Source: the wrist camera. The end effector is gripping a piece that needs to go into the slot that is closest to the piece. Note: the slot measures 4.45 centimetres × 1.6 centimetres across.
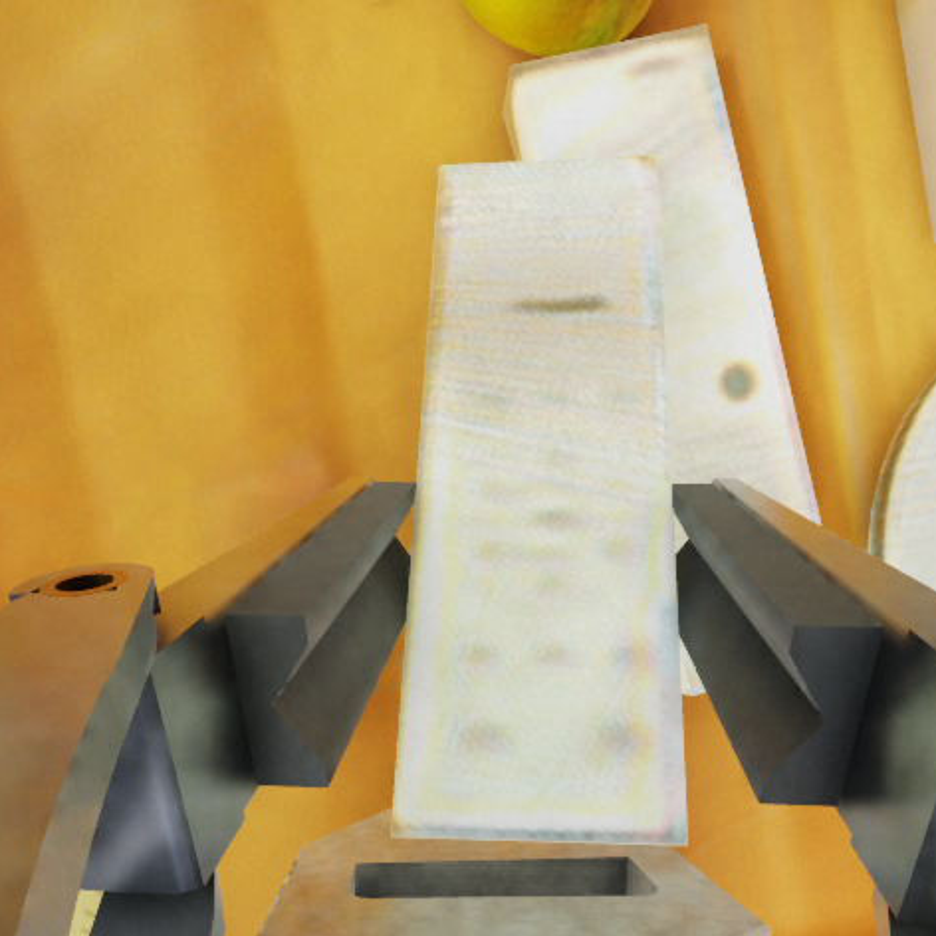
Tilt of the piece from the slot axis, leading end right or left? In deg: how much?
1° left
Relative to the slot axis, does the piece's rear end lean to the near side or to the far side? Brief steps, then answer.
If it were straight, the piece would be seen about 73° from end-on
It's seen about 91° from end-on
Its rear end leans 91 - 73 = 18° to the far side, so its leading end points to the near side
Answer: far side
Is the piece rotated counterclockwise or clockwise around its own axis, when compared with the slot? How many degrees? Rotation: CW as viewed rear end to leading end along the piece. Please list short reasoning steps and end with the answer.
Across its leading end, its midline runs from (394, 837) to (680, 849)
Matched to the slot, that would run from (392, 837) to (672, 849)
So it's rolled about 10° clockwise
Answer: 10° clockwise
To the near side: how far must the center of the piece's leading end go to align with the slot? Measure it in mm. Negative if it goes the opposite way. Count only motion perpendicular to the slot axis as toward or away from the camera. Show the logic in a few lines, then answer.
Leading end at (535, 843), slot at (501, 878)
Gap along the axis ≈ 5.4 mm
Pushed straight in, it lands at (534, 879)
Its miss has a component of 0.2 px to the near side
Scale that way ≈ 2.47 px/mm
Offset = 0.2 / 2.47 = 0.1 mm
Answer: -0.1
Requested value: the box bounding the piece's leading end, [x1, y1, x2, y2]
[392, 837, 688, 849]
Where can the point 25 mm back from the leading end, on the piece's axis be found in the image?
(538, 681)
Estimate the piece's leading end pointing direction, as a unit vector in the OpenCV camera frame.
[-0.04, 0.95, -0.31]
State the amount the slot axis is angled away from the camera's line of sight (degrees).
70
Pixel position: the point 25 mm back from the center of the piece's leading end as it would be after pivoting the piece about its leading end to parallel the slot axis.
(538, 676)
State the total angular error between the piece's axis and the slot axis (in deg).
18
